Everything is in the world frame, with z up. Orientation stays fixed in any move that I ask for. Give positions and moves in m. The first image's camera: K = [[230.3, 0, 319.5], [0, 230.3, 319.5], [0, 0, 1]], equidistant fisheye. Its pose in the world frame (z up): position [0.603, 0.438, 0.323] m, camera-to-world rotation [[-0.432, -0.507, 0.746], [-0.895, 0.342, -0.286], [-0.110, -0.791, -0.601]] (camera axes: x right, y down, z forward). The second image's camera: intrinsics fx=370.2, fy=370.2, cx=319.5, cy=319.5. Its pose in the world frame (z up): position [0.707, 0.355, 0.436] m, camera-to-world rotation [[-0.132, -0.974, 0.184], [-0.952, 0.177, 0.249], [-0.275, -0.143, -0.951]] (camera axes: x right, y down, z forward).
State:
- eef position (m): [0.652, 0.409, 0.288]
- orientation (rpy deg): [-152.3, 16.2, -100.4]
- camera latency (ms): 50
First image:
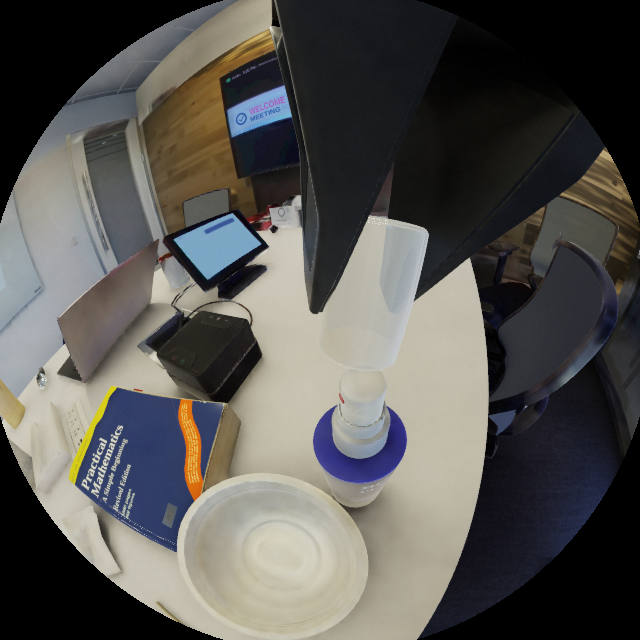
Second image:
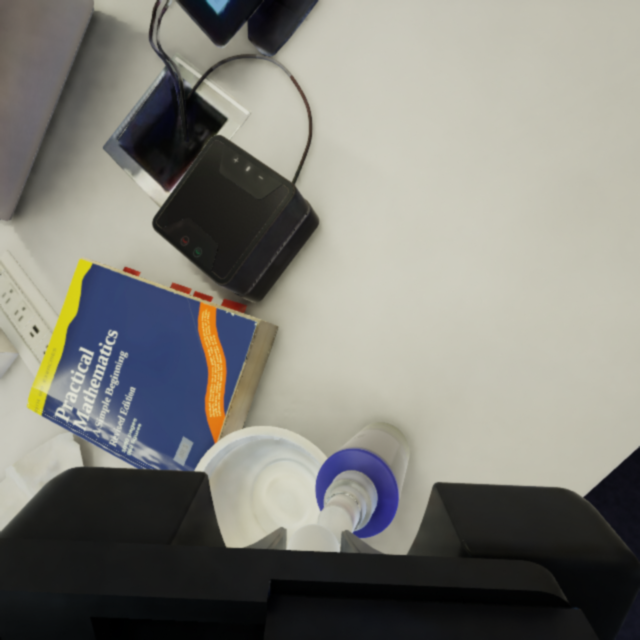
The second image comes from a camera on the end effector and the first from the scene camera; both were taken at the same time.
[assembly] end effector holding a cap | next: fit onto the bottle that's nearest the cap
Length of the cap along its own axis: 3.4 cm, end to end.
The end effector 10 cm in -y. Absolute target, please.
[0.652, 0.309, 0.288]
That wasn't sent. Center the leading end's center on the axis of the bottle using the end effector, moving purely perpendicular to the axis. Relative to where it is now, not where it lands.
[0.003, -0.004, 0.000]
